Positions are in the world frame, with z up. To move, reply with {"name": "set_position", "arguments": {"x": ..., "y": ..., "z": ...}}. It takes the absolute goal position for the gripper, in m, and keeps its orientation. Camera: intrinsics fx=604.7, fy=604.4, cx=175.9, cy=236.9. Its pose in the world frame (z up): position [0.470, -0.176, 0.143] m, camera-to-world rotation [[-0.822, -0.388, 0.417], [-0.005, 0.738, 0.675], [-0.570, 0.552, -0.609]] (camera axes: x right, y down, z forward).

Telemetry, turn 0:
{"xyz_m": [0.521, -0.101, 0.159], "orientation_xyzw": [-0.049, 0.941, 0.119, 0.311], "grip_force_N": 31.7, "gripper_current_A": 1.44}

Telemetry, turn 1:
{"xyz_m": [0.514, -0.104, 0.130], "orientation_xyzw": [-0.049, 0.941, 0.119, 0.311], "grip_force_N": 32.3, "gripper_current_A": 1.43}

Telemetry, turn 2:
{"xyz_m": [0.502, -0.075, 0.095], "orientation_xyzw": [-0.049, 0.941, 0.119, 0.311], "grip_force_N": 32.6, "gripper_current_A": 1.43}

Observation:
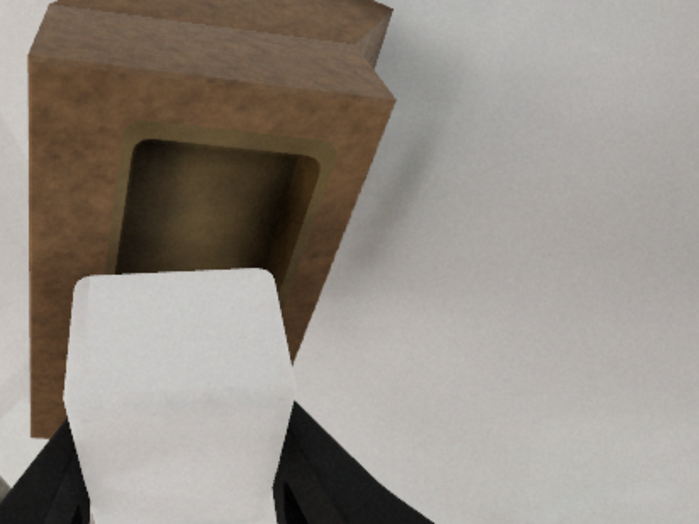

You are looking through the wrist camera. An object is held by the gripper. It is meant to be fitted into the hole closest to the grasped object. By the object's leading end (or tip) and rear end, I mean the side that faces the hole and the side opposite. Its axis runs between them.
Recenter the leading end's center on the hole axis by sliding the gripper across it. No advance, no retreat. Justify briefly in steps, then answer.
Now at [0.502, -0.075, 0.095]
Move by [-0.005, -0.008, -0.004]
x: 0.502 - 0.005 = 0.497
y: -0.075 - 0.008 = -0.083
z: 0.095 - 0.004 = 0.091
Answer: {"name": "set_position", "arguments": {"x": 0.497, "y": -0.083, "z": 0.091}}

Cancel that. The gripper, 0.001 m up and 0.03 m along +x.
{"name": "set_position", "arguments": {"x": 0.532, "y": -0.075, "z": 0.096}}

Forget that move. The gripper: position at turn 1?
[0.514, -0.104, 0.130]

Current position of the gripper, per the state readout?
[0.502, -0.075, 0.095]
